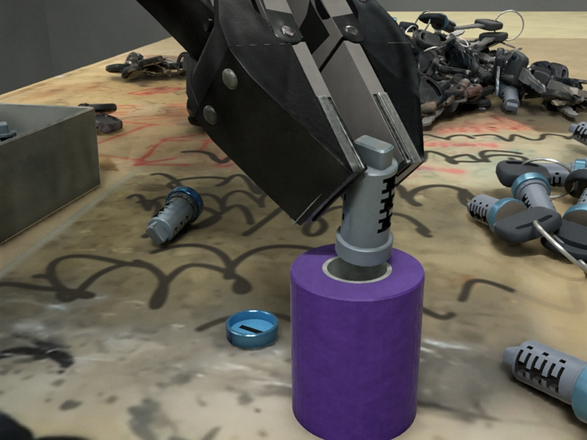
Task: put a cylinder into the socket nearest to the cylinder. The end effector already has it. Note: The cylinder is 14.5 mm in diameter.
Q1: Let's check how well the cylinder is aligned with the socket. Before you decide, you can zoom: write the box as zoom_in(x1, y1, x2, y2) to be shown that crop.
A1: zoom_in(210, 70, 490, 350)
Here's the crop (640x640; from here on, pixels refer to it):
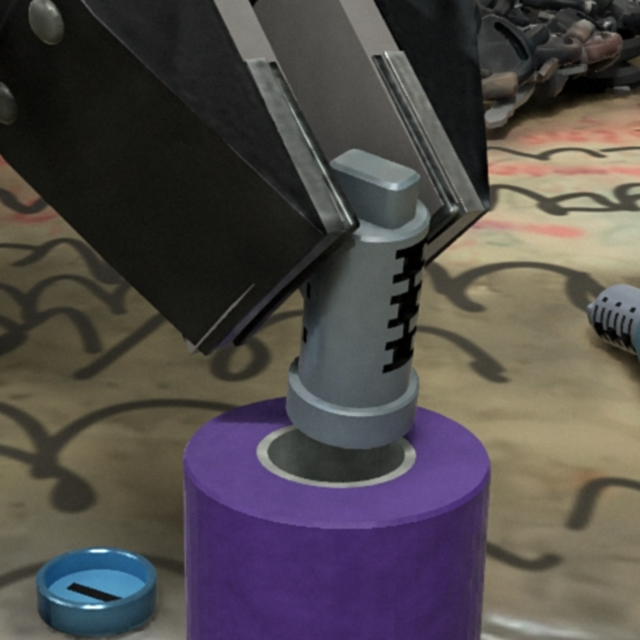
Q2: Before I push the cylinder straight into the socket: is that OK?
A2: No. Swing the cylinder's top 3° left and 12° farther from the camera, pivoting on its lower end. Move the cylinder 1.5 mm left and 2.4 mm closer to the camera. Then push it straight in.
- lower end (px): x=350, y=411
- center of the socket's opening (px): x=335, y=452
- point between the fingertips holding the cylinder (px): x=329, y=269
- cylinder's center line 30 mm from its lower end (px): x=374, y=174
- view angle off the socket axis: 65°
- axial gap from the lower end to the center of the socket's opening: 4.0 mm
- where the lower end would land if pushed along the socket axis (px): x=349, y=443
